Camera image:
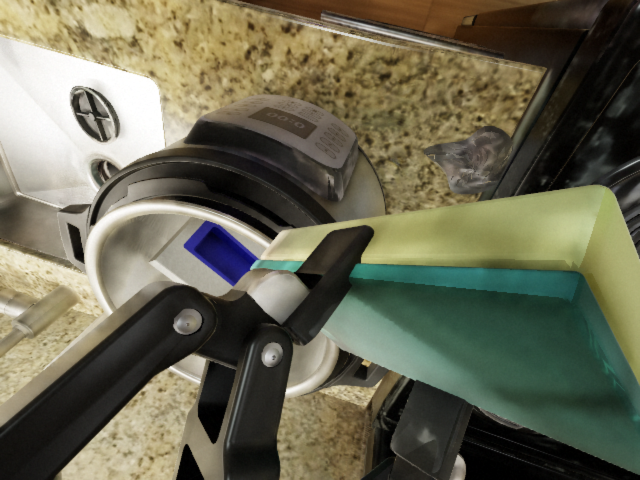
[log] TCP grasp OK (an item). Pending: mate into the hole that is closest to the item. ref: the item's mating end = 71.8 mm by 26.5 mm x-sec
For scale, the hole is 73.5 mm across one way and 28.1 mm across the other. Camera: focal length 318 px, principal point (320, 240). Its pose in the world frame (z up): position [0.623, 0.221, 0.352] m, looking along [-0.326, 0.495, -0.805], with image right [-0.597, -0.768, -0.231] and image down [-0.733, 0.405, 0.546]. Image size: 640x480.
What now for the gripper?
Tilt the item's rear end 4° toward the top of the picture, pivoting on its leading end. Move the item 19 mm toward the top of the picture and 7 mm away from the viewer. Then guide it straight in.

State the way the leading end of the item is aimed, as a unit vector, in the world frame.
[0.03, 0.84, -0.54]

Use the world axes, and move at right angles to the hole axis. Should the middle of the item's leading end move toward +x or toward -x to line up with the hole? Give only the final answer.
+x

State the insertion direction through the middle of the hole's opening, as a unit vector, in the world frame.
[0.00, 0.88, -0.48]

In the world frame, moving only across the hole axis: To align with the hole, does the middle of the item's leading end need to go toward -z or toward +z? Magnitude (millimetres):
16 mm -z

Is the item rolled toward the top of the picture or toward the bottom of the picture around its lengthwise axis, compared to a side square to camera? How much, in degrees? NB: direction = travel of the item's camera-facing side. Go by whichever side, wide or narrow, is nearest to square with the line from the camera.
26° up

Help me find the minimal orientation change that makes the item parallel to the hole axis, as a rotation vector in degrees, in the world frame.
[4, 1, 1]
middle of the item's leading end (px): (313, 292)
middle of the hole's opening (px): (236, 264)
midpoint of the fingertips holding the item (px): (417, 293)
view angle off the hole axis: 20°

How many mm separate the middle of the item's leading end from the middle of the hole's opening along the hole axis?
Unclear at this size: probably 127 to 158 mm. A closer look would help.
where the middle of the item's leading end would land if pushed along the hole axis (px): (228, 286)
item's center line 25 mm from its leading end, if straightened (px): (342, 294)
